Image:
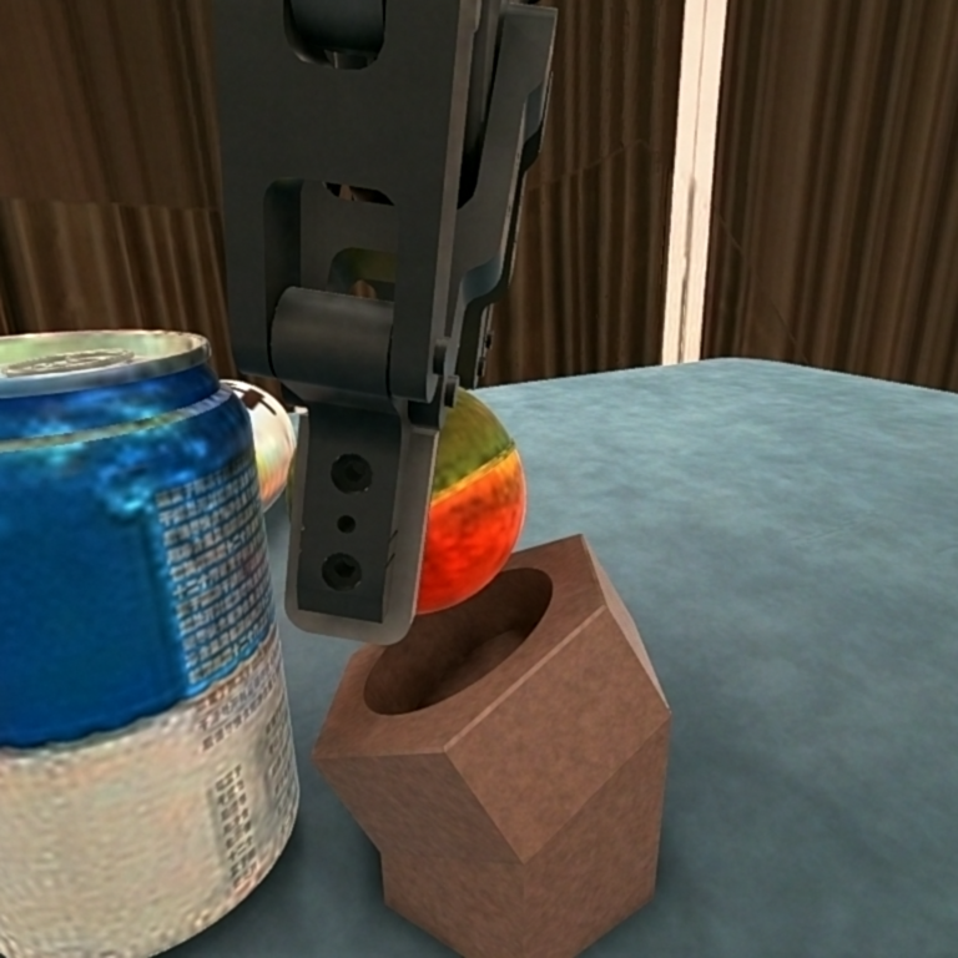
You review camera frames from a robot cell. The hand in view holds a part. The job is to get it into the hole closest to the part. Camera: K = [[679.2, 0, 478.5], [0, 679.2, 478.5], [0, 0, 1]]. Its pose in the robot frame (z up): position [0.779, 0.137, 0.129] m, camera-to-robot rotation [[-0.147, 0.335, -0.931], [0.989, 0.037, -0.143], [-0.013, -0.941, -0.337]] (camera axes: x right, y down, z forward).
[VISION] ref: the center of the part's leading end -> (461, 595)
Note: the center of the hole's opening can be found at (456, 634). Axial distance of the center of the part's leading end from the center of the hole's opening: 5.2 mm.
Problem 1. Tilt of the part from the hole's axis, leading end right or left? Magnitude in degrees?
left, 5°
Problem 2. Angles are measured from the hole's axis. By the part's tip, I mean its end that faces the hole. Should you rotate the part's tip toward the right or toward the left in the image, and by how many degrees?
Toward the right, 5°
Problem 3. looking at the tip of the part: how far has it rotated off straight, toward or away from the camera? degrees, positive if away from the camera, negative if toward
-3°
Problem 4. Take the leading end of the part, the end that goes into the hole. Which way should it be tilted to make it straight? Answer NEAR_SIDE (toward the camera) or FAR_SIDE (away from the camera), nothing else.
FAR_SIDE
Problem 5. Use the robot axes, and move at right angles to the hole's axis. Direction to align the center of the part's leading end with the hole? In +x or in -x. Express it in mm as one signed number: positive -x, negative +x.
-5
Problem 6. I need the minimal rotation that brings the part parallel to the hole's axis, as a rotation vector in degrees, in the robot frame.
[3, 5, 3]
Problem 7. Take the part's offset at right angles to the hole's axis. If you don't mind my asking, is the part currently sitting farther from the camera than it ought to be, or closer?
farther
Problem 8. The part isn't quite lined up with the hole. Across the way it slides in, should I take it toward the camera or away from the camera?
toward
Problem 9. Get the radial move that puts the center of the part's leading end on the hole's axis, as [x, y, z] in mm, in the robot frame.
[5.4, -2.7, -1.6]
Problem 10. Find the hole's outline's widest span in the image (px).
224 px
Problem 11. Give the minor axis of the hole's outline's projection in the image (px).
87 px
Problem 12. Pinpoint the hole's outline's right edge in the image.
(546, 572)
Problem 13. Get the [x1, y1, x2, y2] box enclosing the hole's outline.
[363, 567, 553, 715]
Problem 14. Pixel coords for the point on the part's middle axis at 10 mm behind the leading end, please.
(439, 555)
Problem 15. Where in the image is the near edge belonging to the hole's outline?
(482, 677)
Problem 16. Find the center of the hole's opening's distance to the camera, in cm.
14.6 cm
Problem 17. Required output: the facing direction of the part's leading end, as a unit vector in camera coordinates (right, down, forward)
[0.44, 0.88, 0.15]
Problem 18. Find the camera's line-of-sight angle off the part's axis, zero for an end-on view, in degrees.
73°
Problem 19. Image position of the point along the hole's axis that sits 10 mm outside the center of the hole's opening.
(431, 596)
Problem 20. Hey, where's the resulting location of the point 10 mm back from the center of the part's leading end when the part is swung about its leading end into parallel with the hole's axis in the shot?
(436, 557)
